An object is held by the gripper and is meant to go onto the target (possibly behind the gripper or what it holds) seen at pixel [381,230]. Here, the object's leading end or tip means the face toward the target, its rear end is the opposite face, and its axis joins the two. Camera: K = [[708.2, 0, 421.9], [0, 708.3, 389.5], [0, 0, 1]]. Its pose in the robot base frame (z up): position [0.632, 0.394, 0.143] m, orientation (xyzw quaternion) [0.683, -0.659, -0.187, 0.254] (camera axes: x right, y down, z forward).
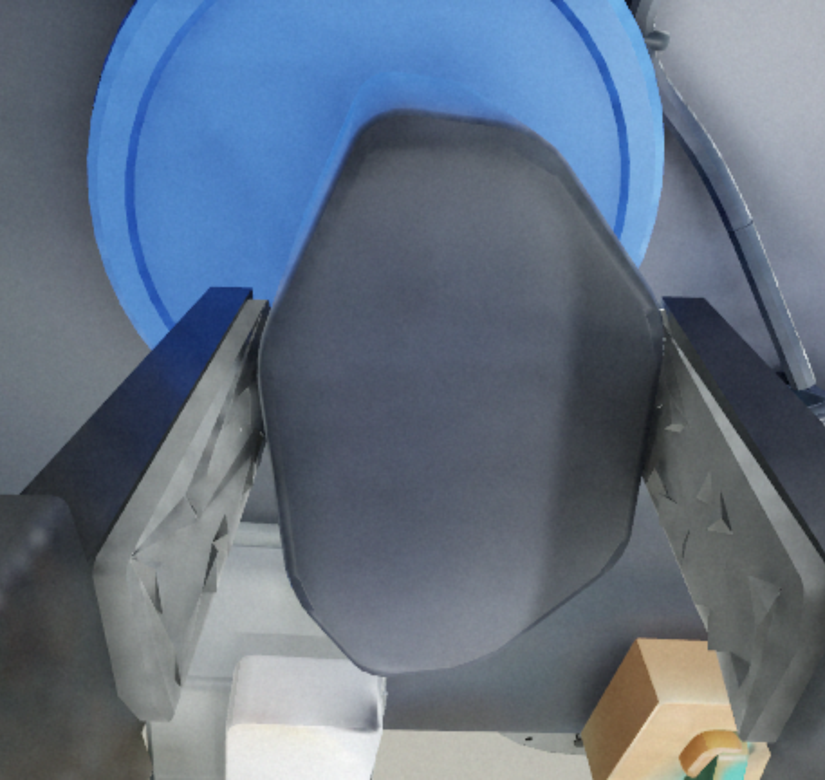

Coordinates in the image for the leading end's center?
(430, 301)
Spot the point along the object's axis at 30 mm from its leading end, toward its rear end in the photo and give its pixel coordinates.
(453, 402)
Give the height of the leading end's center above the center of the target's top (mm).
26 mm
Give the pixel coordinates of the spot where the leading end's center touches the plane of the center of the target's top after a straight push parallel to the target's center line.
(417, 225)
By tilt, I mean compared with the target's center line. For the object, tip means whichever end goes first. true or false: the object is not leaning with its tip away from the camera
false
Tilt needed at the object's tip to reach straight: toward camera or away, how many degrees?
Toward, 10°
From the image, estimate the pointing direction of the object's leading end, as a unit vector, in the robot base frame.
[-0.17, -0.02, -0.99]
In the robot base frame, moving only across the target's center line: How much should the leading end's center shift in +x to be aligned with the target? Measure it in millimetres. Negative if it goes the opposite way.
-1
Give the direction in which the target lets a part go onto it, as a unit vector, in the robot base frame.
[0.00, 0.00, -1.00]
